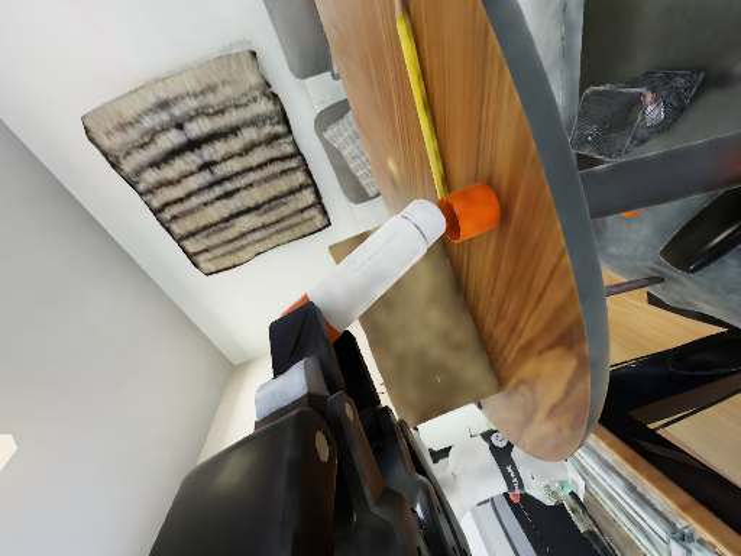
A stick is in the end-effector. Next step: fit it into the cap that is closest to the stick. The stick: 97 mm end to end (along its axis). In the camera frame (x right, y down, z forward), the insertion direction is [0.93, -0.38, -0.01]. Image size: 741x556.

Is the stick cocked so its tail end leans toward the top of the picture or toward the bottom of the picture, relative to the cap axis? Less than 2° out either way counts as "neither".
down
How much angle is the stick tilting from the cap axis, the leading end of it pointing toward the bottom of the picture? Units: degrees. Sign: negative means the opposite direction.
-20
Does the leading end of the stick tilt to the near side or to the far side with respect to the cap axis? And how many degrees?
far side, 13°
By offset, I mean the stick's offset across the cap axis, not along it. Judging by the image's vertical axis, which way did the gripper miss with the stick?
Up
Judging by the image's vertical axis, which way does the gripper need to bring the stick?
Down
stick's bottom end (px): (430, 214)
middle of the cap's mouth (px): (449, 220)
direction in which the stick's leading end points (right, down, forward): [0.71, -0.68, 0.16]
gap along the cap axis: 9 mm
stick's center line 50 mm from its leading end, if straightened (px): (349, 248)
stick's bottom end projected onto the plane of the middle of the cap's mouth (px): (445, 208)
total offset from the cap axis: 7 mm
